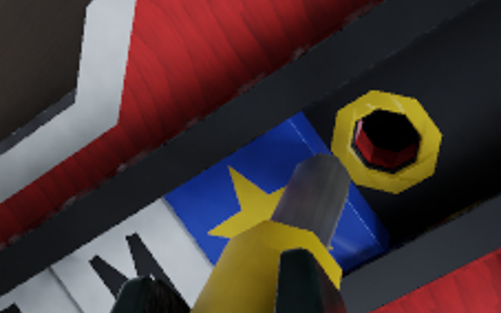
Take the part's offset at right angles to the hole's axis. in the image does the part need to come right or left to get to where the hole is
right
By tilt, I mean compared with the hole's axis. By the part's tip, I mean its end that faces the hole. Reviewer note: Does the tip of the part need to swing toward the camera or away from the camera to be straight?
The tip needs to swing 6.3° away from the camera.
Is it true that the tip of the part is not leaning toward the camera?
No
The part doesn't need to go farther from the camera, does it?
No, it doesn't.
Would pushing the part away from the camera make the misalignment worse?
Yes
